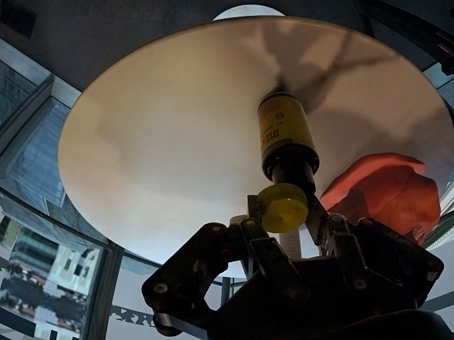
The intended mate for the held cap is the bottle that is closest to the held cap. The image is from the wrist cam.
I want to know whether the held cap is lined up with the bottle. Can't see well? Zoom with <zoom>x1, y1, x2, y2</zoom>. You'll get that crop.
<zoom>210, 120, 350, 260</zoom>
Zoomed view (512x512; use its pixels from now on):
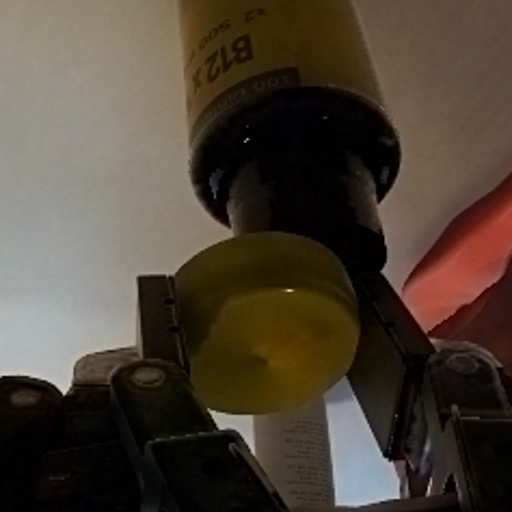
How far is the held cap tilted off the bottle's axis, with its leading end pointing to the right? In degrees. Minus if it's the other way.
-5.9
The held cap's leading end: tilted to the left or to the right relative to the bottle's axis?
left
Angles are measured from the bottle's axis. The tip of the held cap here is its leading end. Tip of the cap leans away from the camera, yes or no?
Yes
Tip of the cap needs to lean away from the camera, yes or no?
No
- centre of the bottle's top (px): (312, 266)
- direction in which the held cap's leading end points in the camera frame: [0.02, -0.60, 0.80]
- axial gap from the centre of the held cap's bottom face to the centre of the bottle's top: 8 mm
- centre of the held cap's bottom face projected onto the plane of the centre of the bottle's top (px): (253, 273)
